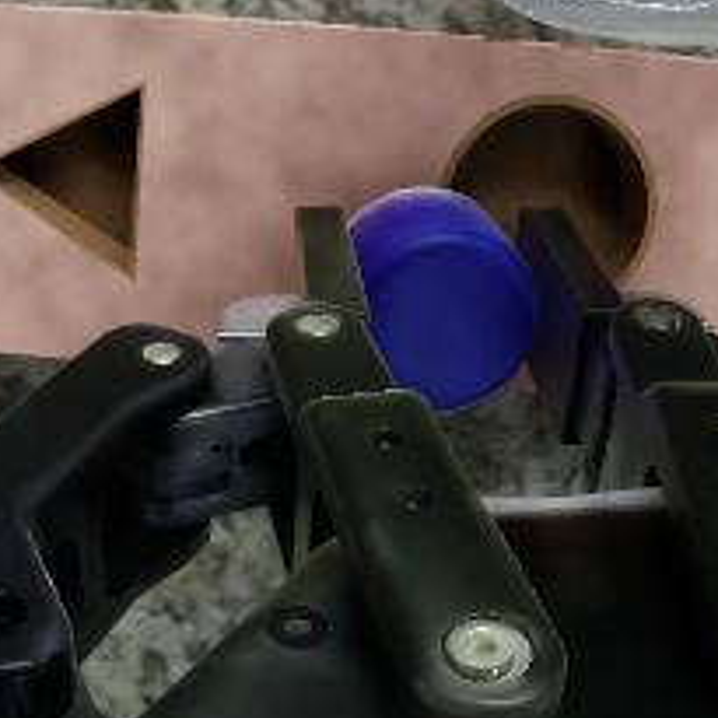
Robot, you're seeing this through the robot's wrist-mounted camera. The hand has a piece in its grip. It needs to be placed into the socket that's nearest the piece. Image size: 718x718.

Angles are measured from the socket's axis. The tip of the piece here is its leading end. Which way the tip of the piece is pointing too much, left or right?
It points too much to the left.
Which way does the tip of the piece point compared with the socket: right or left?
Left
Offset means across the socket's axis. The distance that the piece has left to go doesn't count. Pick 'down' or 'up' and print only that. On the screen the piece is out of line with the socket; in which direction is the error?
down
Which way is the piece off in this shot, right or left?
It's off to the left.
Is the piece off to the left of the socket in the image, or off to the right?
It's off to the left.
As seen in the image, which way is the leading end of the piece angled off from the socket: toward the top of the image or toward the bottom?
top
